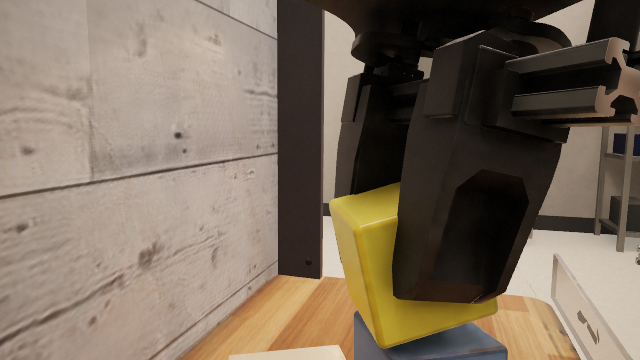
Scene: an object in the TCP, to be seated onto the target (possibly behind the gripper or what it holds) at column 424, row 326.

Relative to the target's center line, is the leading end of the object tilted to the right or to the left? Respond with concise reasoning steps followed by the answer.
Leading end at (417, 305)
20 mm back along its center line: (403, 232)
If it were straight, that would be at (420, 228)
The difference has a component of 16.3 px to the left
At about 4.12 px/mm, that's 16.3 / 4.12 = 4.0 mm
Its back end leans asin(4.0 / 20) = 12° that way, so its leading end points to the right
=> right

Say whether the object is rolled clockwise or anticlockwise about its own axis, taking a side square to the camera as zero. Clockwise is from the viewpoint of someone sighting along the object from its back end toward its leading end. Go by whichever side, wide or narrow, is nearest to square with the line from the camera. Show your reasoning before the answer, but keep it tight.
Across its leading end, its midline runs from (362, 322) to (470, 289)
Square to the camera, that would run from (360, 313) to (476, 297)
So it's rolled about 17° anticlockwise
=> anticlockwise

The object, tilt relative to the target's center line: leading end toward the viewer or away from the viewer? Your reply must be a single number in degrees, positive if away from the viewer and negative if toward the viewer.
+8

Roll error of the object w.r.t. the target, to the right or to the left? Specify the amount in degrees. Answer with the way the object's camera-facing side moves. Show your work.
Across its leading end, its midline runs from (362, 322) to (470, 289)
Matched to the target, that would run from (364, 324) to (467, 287)
So it's rolled about 5° to the left
=> left, 5°
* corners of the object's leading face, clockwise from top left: (349, 297), (445, 269), (502, 315), (380, 353)
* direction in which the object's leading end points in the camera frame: [0.22, 0.96, 0.20]
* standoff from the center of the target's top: 5.6 mm
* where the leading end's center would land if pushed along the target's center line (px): (416, 326)
